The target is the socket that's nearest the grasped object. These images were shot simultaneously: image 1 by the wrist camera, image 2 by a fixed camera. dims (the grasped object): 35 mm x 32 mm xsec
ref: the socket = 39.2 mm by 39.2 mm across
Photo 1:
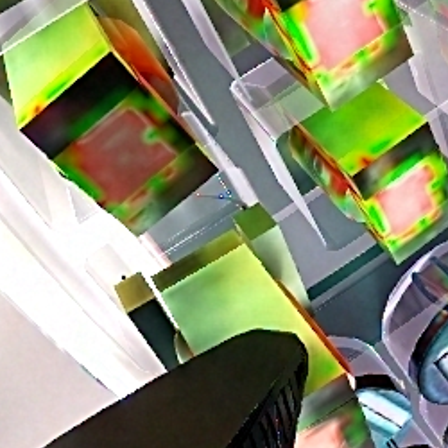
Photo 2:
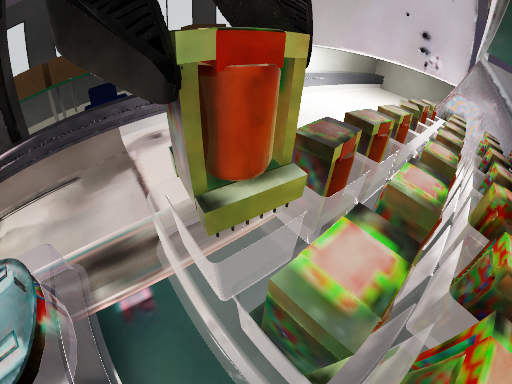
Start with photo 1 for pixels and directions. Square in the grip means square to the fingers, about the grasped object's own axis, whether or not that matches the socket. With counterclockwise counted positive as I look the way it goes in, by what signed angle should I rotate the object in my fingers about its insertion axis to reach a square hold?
5.8°

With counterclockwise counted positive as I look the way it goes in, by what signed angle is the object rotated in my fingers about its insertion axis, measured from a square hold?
-5.8°

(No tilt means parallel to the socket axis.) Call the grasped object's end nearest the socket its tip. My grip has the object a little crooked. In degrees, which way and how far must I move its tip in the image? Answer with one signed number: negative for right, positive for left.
-3.3°

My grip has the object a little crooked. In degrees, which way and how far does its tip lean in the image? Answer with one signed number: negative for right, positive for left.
3.3°

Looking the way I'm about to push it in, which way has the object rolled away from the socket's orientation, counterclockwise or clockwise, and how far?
Clockwise, 5.3°.
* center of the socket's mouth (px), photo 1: (198, 269)
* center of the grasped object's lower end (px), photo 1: (203, 278)
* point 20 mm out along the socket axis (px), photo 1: (229, 326)
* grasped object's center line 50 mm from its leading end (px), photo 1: (311, 438)
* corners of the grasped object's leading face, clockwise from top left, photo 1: (120, 276), (244, 204), (277, 278), (166, 344)
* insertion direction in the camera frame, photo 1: [-0.37, -0.42, 0.83]
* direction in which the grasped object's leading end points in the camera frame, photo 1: [-0.42, -0.40, 0.82]
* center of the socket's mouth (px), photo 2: (232, 199)
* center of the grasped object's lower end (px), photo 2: (232, 191)
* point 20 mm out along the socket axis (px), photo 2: (230, 149)
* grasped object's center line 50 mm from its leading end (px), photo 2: (232, 36)
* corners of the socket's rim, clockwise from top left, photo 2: (162, 190), (246, 159), (312, 208), (210, 266)
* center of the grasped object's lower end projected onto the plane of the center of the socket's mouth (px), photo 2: (232, 199)
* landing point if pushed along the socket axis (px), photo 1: (198, 269)

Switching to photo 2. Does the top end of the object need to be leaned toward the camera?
No

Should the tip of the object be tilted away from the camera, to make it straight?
No
